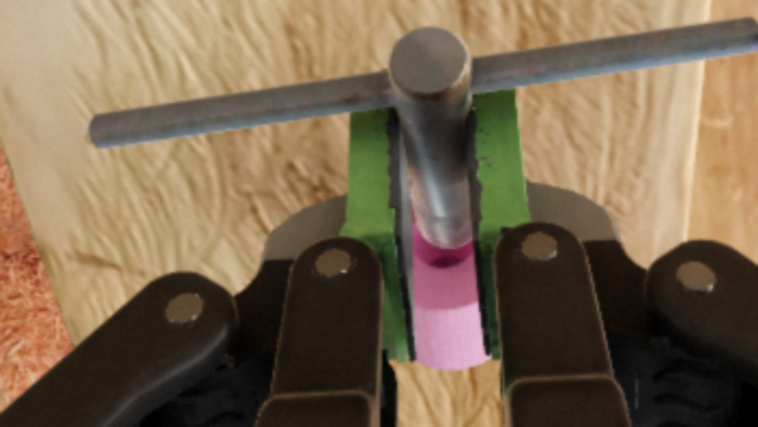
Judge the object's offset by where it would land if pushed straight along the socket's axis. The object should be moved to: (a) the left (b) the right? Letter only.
a
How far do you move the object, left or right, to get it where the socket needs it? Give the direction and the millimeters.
1.7 mm left
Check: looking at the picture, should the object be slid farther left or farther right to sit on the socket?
Farther left
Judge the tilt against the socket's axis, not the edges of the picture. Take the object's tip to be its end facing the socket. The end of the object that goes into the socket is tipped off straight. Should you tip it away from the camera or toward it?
toward
